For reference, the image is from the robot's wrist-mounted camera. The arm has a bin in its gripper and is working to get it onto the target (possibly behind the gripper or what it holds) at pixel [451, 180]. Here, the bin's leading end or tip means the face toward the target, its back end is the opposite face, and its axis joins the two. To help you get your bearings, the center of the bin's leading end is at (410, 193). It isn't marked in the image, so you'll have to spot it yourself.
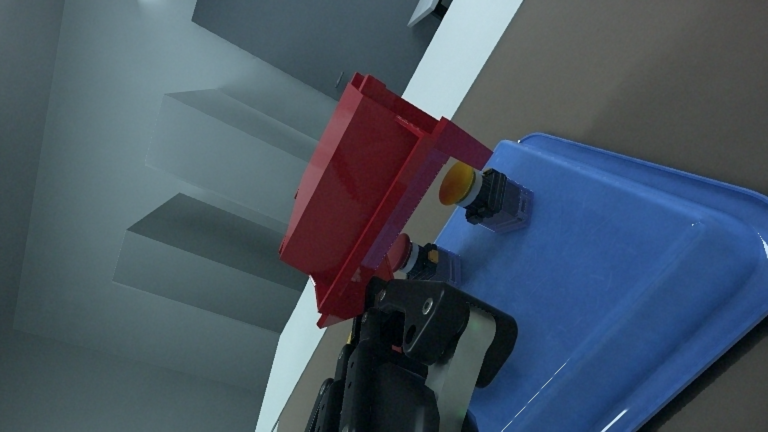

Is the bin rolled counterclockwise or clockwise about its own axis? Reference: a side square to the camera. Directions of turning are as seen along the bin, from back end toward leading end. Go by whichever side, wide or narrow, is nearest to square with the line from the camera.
clockwise
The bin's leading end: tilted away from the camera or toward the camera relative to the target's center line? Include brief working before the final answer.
If it were straight, the bin would be seen about 72° from end-on
It's seen about 68° from end-on
Its back end leans 72 - 68 = 4° toward the camera, so its leading end points away from the camera
So: away
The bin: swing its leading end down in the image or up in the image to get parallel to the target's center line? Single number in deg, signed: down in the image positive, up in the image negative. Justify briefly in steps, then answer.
Leading end at (410, 193)
50 mm back along its center line: (353, 164)
If it were straight, that would be at (353, 164)
The difference has a component of 1.0 px up in the image
At about 1.37 px/mm, that's 1.0 / 1.37 = 0.7 mm
Its back end leans asin(0.7 / 50) = 1° that way, so its leading end points down in the image
So: -1
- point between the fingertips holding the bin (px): (379, 295)
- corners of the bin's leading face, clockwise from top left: (425, 115), (495, 153), (389, 306), (367, 213)
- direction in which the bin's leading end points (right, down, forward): [0.86, 0.40, 0.33]
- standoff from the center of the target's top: 24.5 mm
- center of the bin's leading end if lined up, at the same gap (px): (425, 166)
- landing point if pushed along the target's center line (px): (436, 206)
